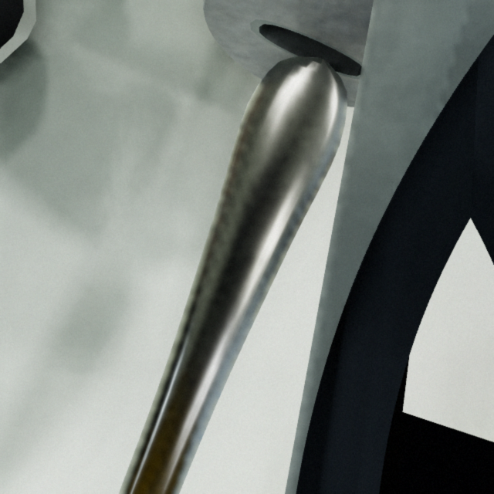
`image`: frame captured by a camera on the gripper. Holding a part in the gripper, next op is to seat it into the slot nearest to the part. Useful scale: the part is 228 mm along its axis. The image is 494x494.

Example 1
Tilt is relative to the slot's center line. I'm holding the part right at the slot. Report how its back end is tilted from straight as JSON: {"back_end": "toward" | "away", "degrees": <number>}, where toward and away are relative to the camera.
{"back_end": "away", "degrees": 4}
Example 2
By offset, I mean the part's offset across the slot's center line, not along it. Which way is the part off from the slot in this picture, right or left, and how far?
Right, 1.7 mm
